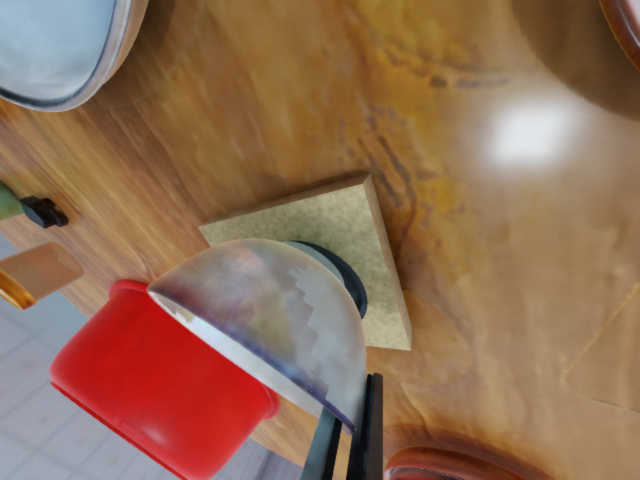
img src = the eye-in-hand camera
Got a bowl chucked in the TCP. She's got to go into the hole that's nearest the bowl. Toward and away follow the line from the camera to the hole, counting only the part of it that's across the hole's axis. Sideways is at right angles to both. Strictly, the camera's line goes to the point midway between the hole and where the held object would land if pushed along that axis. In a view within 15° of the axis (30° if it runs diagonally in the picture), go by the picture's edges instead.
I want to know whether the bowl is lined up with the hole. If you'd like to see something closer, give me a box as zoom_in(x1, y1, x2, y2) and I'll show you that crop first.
zoom_in(90, 60, 470, 440)
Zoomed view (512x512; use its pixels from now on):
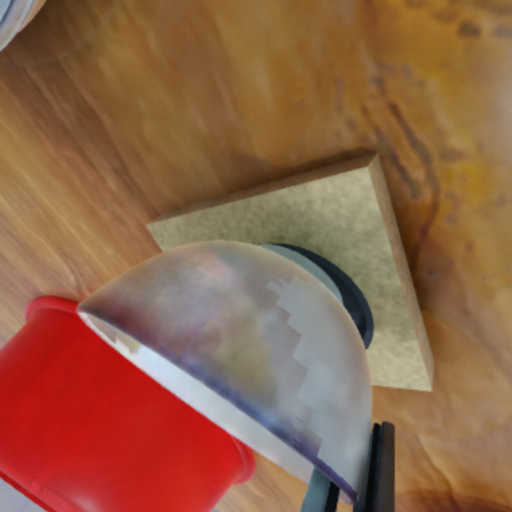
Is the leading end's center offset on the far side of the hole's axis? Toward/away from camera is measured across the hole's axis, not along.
no
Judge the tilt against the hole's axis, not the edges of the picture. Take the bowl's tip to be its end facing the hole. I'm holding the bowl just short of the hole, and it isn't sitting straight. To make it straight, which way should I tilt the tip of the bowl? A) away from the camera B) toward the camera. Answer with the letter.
A
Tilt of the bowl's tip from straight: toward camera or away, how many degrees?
Toward, 14°
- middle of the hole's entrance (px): (296,310)
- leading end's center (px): (293,285)
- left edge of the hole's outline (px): (236,272)
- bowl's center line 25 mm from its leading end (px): (265,326)
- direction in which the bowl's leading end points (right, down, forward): [0.47, -0.65, 0.60]
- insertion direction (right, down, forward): [0.37, -0.51, 0.78]
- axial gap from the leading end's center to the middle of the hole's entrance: 9 mm
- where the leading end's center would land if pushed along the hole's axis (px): (300,274)
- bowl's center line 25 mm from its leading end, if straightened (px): (269,320)
